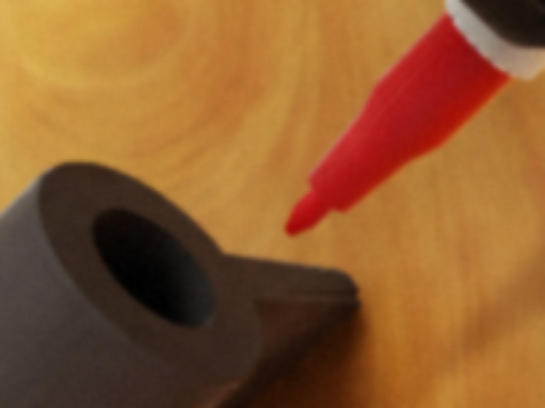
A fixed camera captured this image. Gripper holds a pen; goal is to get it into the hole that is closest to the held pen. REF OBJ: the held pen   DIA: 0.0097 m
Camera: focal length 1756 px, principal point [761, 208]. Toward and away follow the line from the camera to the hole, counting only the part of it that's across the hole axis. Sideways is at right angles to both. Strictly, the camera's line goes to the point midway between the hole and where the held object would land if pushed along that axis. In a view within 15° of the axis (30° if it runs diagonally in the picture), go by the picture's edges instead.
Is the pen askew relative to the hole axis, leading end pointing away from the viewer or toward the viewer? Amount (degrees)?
Away, 1°

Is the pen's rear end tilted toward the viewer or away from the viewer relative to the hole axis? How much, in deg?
Toward, 1°

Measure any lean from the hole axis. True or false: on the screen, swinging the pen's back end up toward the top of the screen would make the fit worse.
True

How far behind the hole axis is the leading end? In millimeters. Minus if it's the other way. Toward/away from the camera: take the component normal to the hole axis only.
+9

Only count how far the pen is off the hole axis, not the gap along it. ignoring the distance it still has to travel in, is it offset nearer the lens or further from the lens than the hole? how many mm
further from the lens, 9 mm
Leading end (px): [288, 232]
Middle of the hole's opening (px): [155, 267]
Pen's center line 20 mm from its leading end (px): [452, 71]
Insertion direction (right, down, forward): [-0.75, 0.63, 0.20]
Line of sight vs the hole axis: 63°
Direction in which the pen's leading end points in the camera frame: [-0.72, 0.65, 0.22]
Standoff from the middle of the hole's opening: 6 mm
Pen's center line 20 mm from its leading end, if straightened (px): [459, 77]
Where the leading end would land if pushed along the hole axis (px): [238, 277]
